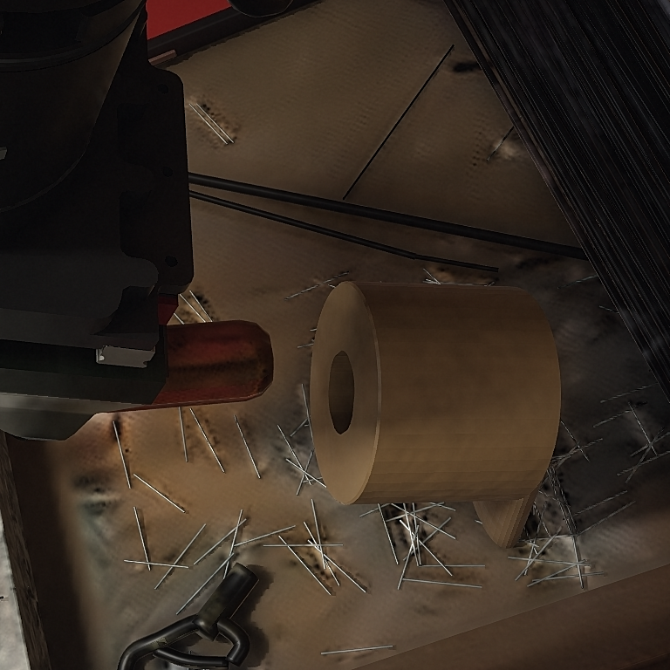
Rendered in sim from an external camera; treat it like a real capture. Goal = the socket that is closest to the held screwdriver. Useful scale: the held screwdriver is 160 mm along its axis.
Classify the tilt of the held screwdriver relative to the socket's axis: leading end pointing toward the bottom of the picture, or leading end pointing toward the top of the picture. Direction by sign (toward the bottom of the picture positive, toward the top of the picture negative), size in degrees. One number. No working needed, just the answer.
-5.1
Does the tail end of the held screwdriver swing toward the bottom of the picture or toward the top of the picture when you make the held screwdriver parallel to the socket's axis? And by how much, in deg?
5.1° up
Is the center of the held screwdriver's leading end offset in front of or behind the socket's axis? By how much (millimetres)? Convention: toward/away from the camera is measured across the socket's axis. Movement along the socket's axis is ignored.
1.7 mm behind
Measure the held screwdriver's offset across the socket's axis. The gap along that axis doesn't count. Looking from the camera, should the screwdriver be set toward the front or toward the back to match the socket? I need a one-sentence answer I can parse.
It should be set toward the front.
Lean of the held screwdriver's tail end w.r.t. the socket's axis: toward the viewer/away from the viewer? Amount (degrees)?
8.6° away
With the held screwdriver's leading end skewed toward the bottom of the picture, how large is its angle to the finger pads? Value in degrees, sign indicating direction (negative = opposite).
-2.2
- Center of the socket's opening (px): (341, 392)
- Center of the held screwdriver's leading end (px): (273, 358)
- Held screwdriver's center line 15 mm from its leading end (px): (215, 362)
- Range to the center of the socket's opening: 30.4 cm
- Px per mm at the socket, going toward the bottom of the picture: 3.9
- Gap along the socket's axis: 17.5 mm
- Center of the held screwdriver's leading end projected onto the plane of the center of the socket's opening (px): (339, 358)
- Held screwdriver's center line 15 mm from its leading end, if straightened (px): (216, 357)
